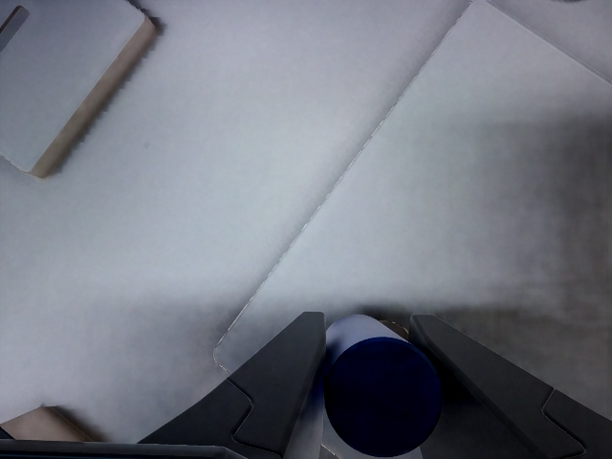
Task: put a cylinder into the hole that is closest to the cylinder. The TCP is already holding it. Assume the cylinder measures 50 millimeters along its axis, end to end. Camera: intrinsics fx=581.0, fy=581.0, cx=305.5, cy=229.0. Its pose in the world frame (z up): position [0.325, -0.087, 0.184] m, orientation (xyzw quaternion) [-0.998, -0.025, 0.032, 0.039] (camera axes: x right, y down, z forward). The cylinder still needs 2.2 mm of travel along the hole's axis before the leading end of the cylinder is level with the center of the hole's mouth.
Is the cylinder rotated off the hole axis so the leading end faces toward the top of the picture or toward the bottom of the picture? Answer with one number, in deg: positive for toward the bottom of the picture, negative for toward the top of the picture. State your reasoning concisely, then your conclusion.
Leading end at (357, 350)
30 mm back along its center line: (369, 372)
If it were straight, that would be at (361, 373)
The difference has a component of 0.8 px toward the top of the picture
At about 5.98 px/mm, that's 0.8 / 5.98 = 0.1 mm
Its rear end leans asin(0.1 / 30) = 0° that way
So: 0

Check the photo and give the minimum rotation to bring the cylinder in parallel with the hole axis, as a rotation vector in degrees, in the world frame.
[0, -2, 0]

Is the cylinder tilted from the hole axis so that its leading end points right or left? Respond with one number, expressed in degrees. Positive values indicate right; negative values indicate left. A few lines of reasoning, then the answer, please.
Leading end at (357, 350)
30 mm back along its center line: (369, 372)
If it were straight, that would be at (361, 373)
The difference has a component of 7.8 px right
At about 5.91 px/mm, that's 7.8 / 5.91 = 1.3 mm
Its rear end leans asin(1.3 / 30) = 2° that way, so its leading end points left
So: -2

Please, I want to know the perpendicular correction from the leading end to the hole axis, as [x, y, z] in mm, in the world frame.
[5.8, -1.7, 0.0]

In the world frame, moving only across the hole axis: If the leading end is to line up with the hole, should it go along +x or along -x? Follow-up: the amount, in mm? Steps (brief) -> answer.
Move right ≈ 5.7 mm, along [1.00, 0.05, 0.00]
Move toward the bottom of the picture ≈ 2.0 mm, along [0.05, -1.00, 0.00]
x: 5.7 × 1.0 + 2.0 × 0.05 = 5.8 mm
So: +x, 5.8 mm

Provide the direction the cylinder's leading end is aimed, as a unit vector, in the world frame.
[-0.04, -0.01, -1.00]

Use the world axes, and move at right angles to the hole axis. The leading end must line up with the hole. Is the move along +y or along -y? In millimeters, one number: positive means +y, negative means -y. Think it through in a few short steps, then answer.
Move right ≈ 5.7 mm, along [1.00, 0.05, 0.00]
Move toward the bottom of the picture ≈ 2.0 mm, along [0.05, -1.00, 0.00]
y: 5.7 × 0.05 + 2.0 × -1.0 = -1.7 mm
So: -1.7

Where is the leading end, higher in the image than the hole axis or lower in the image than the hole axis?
Higher

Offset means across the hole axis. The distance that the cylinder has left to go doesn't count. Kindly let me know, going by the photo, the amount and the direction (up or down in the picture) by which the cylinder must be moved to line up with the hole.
Down, 2.0 mm
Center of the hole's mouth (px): (382, 358)
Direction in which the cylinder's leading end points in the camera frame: [0.02, 0.08, 1.00]
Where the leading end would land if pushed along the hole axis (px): (356, 349)
